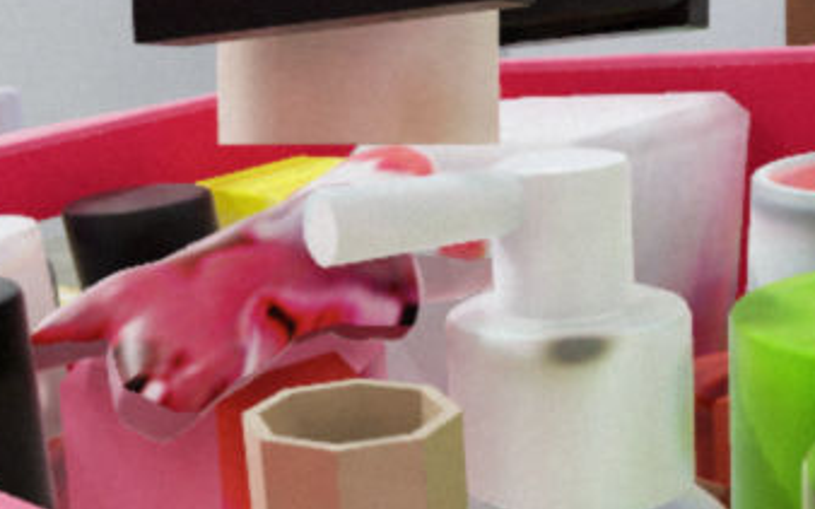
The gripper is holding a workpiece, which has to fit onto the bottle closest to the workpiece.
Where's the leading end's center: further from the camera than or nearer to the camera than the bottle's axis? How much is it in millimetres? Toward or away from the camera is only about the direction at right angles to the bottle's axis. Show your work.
Leading end at [355, 144], bottle at [347, 411]
Gap along the axis ≈ 25.6 mm
Pushed straight on, it lands at [377, 419]
Its miss has a component of 9.7 px nearer to the camera
Scale that way ≈ 3.6 px/mm
Offset = 9.7 / 3.6 = 2.7 mm
Final answer: 2.7 mm nearer
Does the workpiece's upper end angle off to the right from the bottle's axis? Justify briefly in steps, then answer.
Leading end at [355, 144]
10 mm back along its center line: [359, 28]
If it were straight, that would be at [346, 28]
The difference has a component of 13.6 px to the right
At about 12.13 px/mm, that's 13.6 / 12.13 = 1.1 mm
Its upper end leans asin(1.1 / 10) = 6° that way, so its leading end points to the left
Final answer: yes
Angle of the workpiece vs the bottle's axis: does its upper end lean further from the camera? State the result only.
yes
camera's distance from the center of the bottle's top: 13.3 cm
